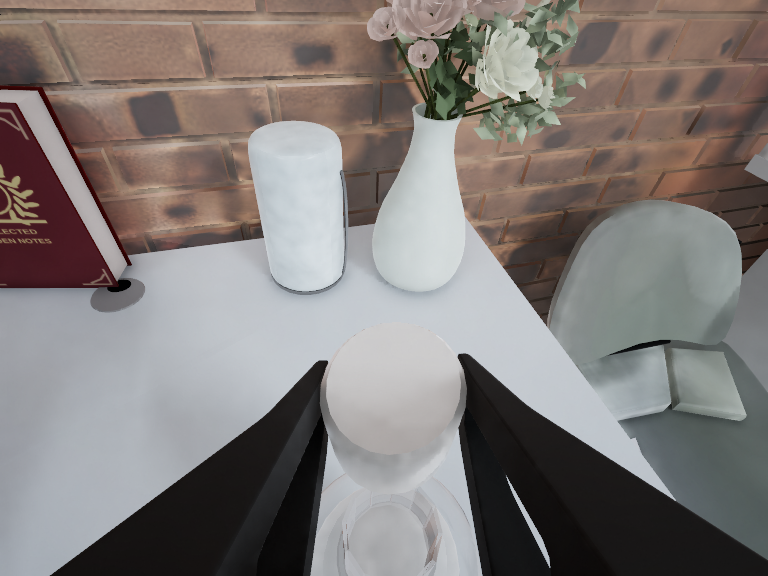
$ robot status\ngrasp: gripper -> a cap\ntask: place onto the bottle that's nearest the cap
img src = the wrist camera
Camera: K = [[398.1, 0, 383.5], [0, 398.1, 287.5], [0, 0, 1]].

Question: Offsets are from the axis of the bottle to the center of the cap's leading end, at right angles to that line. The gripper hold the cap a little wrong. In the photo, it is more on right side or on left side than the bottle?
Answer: Left side
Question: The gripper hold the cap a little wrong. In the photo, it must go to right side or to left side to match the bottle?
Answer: Right side
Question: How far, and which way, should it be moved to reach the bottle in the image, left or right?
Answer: 5.7 mm right
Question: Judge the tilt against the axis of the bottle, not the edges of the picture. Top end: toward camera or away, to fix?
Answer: away
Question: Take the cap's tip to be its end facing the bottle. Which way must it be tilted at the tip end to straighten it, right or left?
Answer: left
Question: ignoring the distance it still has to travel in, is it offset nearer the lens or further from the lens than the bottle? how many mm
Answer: further from the lens, 17.7 mm
